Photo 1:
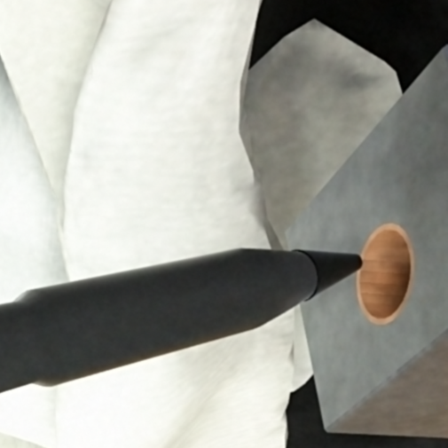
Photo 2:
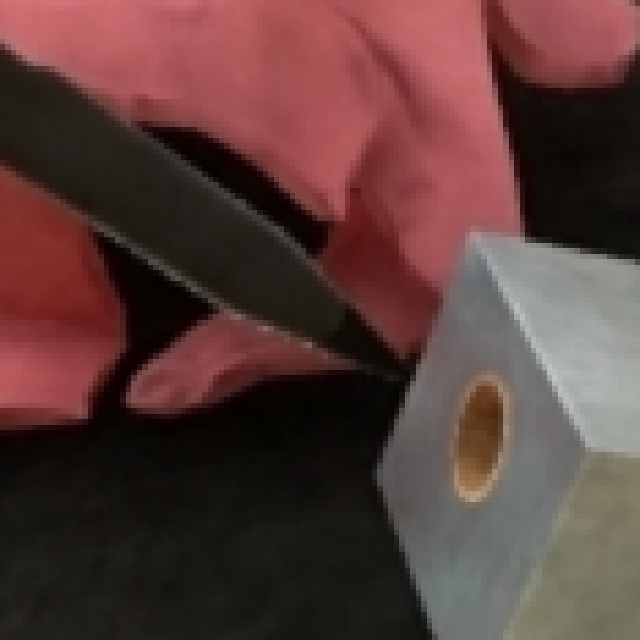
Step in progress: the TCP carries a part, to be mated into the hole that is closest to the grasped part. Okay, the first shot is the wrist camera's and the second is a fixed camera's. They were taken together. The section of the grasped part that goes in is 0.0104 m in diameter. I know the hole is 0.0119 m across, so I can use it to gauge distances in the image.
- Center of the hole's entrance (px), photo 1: [384, 274]
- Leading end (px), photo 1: [355, 261]
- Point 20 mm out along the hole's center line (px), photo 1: [244, 264]
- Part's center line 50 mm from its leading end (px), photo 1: [31, 340]
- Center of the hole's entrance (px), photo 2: [479, 437]
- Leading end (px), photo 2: [401, 371]
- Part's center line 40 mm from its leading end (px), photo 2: [95, 162]
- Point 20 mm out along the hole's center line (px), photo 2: [301, 406]
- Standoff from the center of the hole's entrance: 8 mm
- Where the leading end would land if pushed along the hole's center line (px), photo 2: [471, 384]
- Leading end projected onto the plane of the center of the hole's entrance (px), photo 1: [414, 266]
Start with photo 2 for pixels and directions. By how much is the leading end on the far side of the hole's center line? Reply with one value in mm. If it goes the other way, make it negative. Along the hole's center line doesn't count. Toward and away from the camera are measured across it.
4
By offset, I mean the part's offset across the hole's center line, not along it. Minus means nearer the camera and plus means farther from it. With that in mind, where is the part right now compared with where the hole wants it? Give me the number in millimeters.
+4 mm
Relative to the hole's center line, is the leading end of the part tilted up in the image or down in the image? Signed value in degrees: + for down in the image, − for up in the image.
22
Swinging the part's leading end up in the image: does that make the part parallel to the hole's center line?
Yes
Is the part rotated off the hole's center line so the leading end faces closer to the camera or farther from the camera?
Farther
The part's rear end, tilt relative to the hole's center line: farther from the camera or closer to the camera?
Closer
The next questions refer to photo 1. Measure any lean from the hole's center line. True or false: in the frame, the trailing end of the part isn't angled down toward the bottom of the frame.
False
